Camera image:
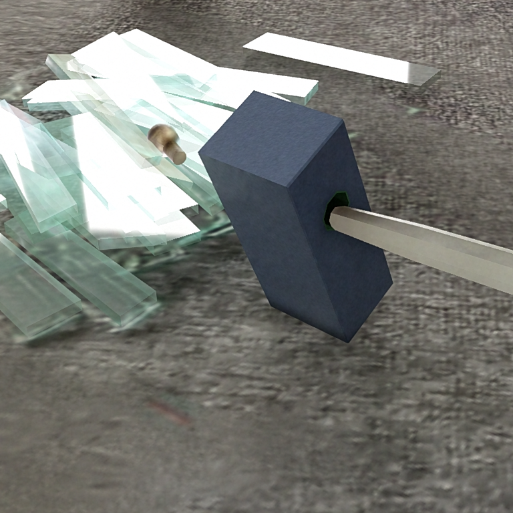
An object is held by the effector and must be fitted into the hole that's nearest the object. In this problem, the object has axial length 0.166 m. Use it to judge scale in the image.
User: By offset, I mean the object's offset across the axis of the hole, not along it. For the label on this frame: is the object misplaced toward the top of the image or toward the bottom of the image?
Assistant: Bottom
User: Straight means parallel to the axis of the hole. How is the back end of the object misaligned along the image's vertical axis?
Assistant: Tilted up
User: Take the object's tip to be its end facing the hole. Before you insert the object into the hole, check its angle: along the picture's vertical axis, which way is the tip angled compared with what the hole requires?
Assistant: Down
